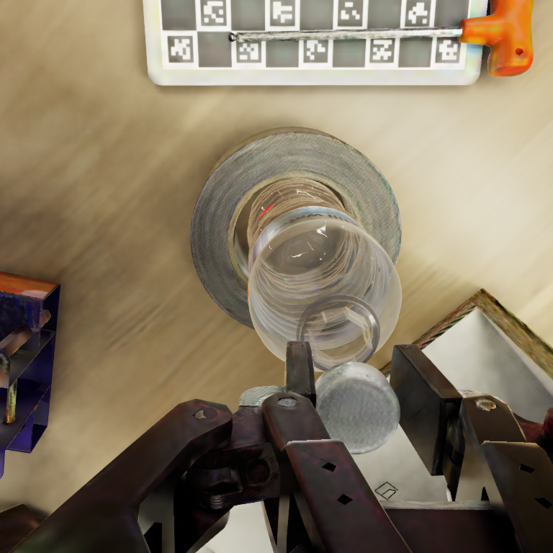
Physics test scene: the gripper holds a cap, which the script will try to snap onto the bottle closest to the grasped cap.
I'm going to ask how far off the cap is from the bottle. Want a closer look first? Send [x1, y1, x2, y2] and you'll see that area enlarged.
[290, 300, 470, 480]
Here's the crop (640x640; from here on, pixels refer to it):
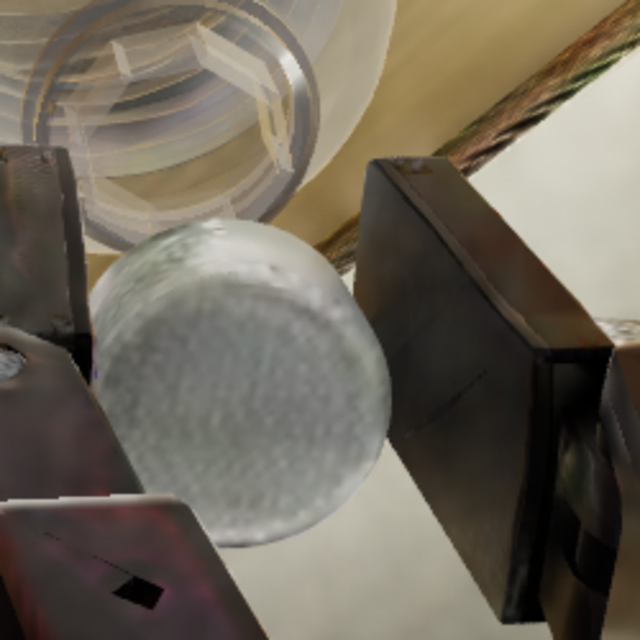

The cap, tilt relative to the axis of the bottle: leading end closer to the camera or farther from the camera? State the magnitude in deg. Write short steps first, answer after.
Leading end at [217, 355]
10 mm back along its center line: [239, 418]
If it were straight, that would be at [237, 421]
The difference has a component of 2.5 px closer to the camera
At about 10.43 px/mm, that's 2.5 / 10.43 = 0.2 mm
Its tail end leans asin(0.2 / 10) = 1° that way, so its leading end points farther from the camera
Answer: 1 degree farther

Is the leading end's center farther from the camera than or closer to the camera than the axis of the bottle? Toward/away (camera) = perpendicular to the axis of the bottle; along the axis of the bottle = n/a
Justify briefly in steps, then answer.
Leading end at [217, 355], bottle at [181, 156]
Gap along the axis ≈ 17.5 mm
Pushed straight on, it lands at [186, 257]
Its miss has a component of 97.0 px farther from the camera
Scale that way ≈ 9.41 px/mm
Offset = 97.0 / 9.41 = 10.3 mm
Answer: Farther

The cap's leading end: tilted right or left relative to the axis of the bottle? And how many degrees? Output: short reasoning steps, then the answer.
Leading end at [217, 355]
10 mm back along its center line: [239, 418]
If it were straight, that would be at [237, 421]
The difference has a component of 3.4 px right
At about 12.23 px/mm, that's 3.4 / 12.23 = 0.3 mm
Its tail end leans asin(0.3 / 10) = 2° that way, so its leading end points left
Answer: 2 degrees left
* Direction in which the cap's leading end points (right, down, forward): [-0.06, -0.29, 0.96]
